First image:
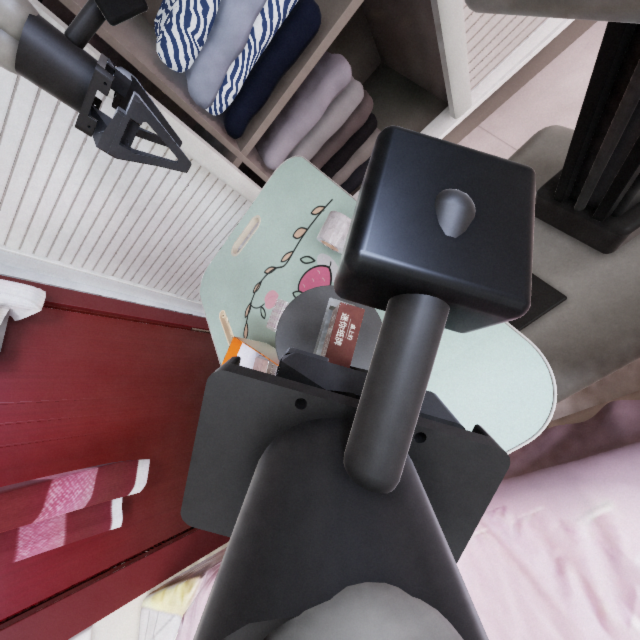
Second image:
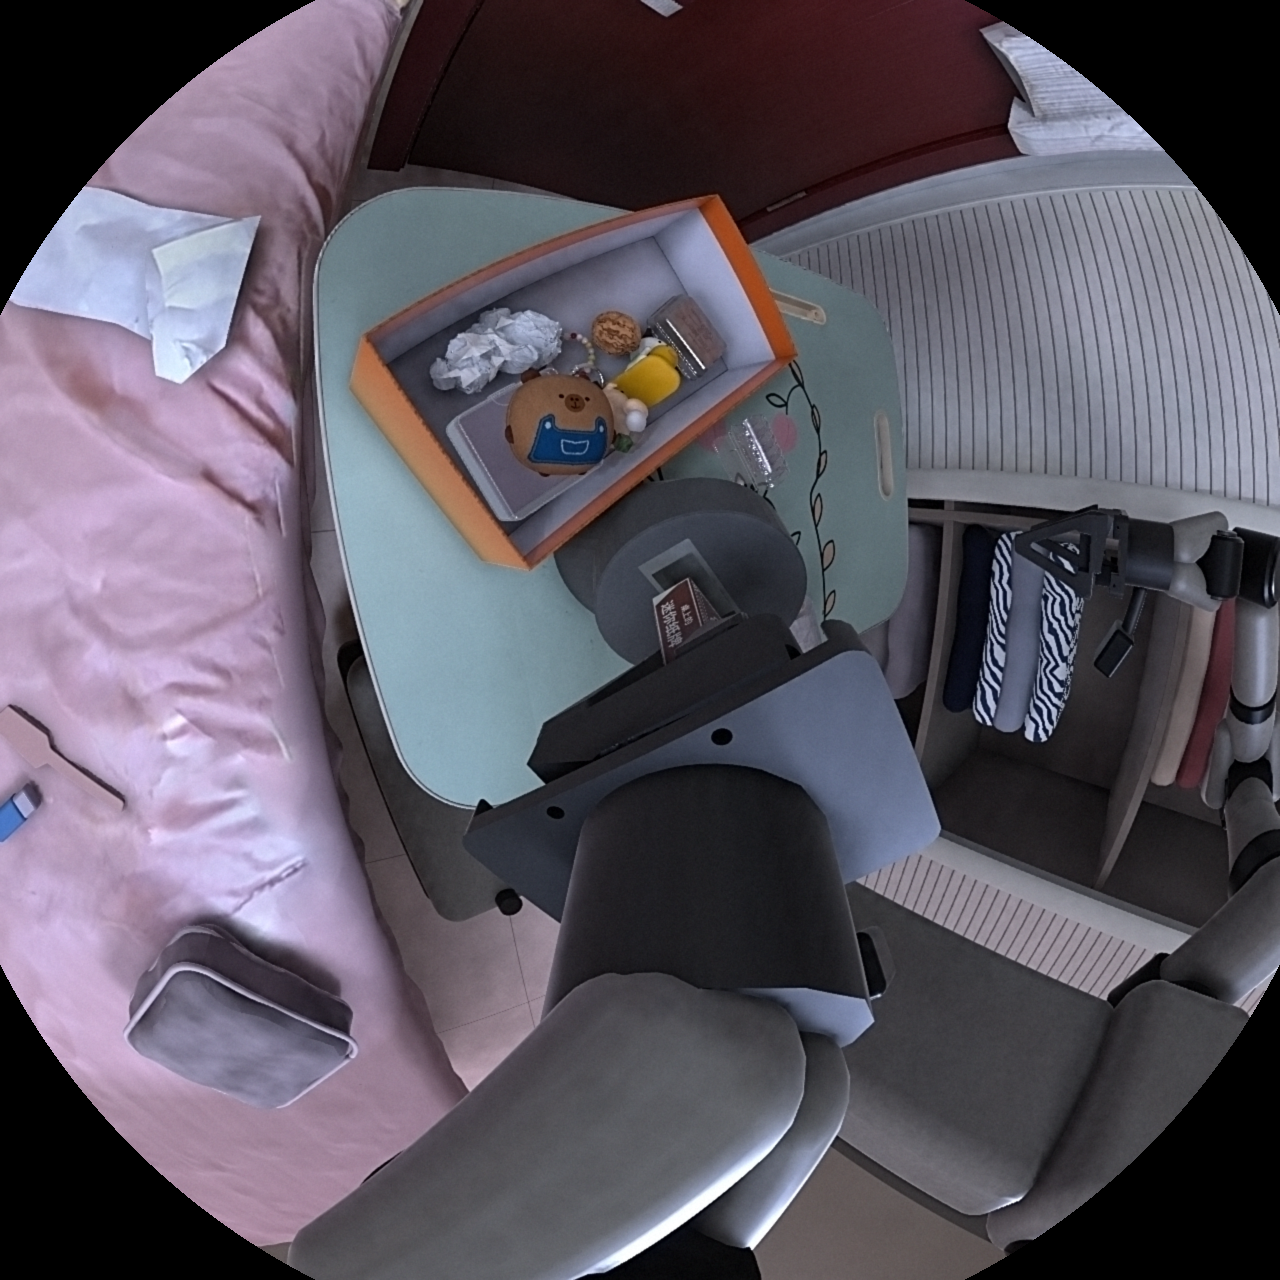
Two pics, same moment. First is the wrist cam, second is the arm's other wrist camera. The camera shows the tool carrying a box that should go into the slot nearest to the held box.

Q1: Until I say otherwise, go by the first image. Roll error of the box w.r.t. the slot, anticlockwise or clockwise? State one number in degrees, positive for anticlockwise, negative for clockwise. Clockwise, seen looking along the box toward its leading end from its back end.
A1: 1

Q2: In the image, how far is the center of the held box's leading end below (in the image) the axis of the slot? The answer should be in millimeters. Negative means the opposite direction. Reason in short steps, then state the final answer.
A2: Leading end at (334, 346), slot at (331, 339)
Gap along the axis ≈ 22.9 mm
Pushed straight in, it lands at (330, 346)
Its miss has a component of 7.1 px toward the bottom of the picture
Scale that way ≈ 1.03 px/mm
Offset = 7.1 / 1.03 = 6.9 mm
Answer: 6.9

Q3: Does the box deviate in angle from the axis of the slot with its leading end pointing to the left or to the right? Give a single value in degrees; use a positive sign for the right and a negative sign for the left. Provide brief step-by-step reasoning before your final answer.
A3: Leading end at (334, 346)
30 mm back along its center line: (339, 346)
If it were straight, that would be at (340, 345)
The difference has a component of 1.1 px to the left
At about 1.31 px/mm, that's 1.1 / 1.31 = 0.8 mm
Its back end leans asin(0.8 / 30) = 2° that way, so its leading end points to the right
Answer: 2

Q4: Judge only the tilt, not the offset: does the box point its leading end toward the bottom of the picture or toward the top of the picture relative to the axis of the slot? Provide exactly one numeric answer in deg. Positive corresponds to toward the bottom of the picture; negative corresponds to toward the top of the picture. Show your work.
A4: Leading end at (334, 346)
30 mm back along its center line: (339, 346)
If it were straight, that would be at (340, 345)
The difference has a component of 0.9 px toward the bottom of the picture
At about 1.34 px/mm, that's 0.9 / 1.34 = 0.7 mm
Its back end leans asin(0.7 / 30) = 1° that way, so its leading end points toward the top of the picture
Answer: -1

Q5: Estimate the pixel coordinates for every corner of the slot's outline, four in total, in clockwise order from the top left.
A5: (330, 305), (351, 311), (333, 375), (311, 368)

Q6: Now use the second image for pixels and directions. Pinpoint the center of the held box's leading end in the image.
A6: (705, 629)

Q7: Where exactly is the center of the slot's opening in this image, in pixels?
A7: (704, 605)

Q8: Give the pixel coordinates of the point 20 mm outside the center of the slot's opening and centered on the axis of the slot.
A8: (711, 633)

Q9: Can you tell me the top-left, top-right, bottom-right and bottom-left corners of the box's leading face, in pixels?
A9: (651, 598), (689, 576), (751, 657), (717, 674)

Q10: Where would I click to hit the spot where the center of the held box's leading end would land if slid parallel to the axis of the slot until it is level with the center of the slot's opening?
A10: (696, 597)

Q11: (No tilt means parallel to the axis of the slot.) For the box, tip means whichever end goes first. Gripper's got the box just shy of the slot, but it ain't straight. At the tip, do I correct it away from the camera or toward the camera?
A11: Toward
